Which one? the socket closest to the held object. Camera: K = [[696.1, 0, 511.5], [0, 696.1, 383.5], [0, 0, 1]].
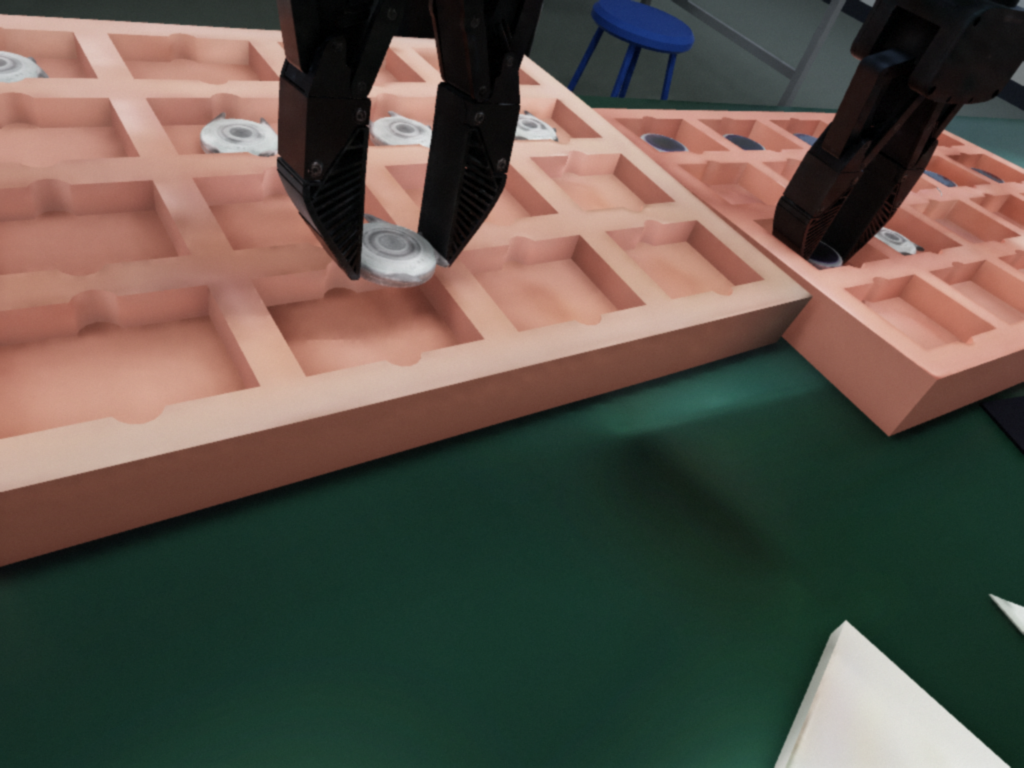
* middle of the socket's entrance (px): x=369, y=310
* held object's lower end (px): x=388, y=262
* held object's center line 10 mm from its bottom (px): x=391, y=243
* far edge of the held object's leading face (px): x=391, y=238
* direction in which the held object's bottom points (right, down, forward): [-0.28, 0.72, 0.63]
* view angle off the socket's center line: 51.2°
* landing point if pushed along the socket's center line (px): x=385, y=279
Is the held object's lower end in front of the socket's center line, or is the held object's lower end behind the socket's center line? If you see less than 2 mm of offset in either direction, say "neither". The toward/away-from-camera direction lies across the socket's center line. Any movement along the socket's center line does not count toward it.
behind
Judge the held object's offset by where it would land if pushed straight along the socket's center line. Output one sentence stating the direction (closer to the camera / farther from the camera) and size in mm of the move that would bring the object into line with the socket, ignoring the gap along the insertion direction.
Move it 24.0 mm closer to the camera.
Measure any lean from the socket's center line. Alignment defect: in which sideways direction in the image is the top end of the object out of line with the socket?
Right
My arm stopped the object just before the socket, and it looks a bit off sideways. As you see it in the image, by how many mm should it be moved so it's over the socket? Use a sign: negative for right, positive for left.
+4.7 mm
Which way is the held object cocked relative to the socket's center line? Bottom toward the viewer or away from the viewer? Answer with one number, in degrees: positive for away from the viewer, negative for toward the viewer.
-2.0
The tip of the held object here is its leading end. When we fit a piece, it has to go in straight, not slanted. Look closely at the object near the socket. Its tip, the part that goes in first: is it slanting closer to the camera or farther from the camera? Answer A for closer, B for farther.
A
